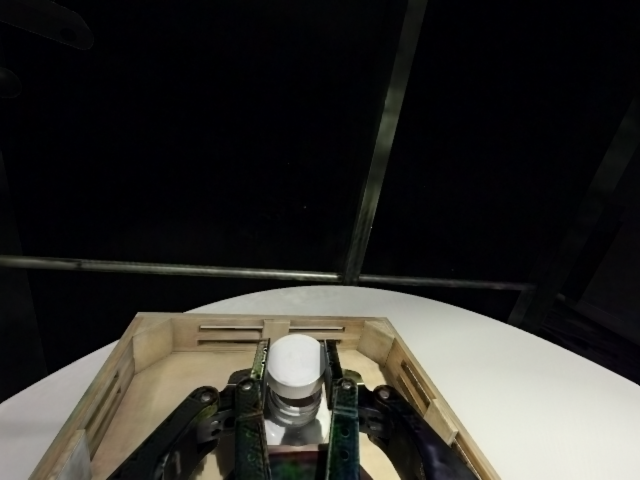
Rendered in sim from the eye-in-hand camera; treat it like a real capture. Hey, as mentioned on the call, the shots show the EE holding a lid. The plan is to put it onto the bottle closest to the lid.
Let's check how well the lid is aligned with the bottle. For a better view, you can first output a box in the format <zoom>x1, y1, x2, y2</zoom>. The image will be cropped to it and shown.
<zoom>230, 310, 350, 430</zoom>
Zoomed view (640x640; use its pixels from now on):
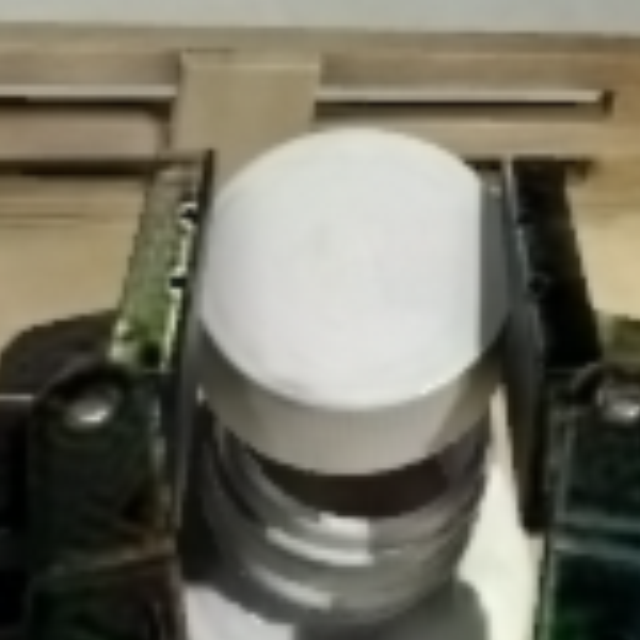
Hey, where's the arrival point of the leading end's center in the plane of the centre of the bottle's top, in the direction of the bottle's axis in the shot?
[335, 396]
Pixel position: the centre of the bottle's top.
[358, 401]
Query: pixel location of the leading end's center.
[352, 317]
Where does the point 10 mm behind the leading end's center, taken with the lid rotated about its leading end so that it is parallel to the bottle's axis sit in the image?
[365, 255]
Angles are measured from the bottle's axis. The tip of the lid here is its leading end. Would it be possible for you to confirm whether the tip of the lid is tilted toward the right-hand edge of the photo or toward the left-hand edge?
It is tilted toward the right-hand edge.
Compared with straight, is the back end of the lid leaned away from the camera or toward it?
Toward the camera
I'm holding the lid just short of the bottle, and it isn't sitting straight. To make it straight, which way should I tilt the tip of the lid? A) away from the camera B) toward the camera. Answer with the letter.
B
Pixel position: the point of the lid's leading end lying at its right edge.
[512, 343]
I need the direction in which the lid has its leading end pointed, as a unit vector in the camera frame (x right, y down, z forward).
[-0.08, 0.89, 0.44]
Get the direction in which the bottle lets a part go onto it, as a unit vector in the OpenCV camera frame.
[-0.19, 0.92, 0.33]
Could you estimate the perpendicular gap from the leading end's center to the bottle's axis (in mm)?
3
